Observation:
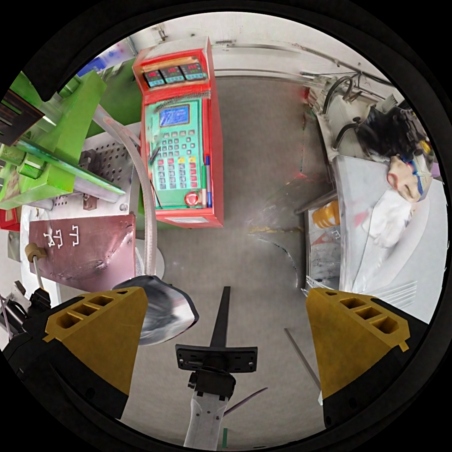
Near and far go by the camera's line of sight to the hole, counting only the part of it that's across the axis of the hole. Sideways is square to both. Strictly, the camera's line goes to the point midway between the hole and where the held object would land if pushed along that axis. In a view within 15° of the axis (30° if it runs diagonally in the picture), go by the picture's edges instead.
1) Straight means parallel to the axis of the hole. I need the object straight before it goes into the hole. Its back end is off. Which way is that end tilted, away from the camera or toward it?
Toward the camera.
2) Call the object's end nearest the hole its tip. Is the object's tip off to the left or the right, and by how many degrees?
The right, 11°
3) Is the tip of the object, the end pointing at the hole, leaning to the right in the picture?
Yes
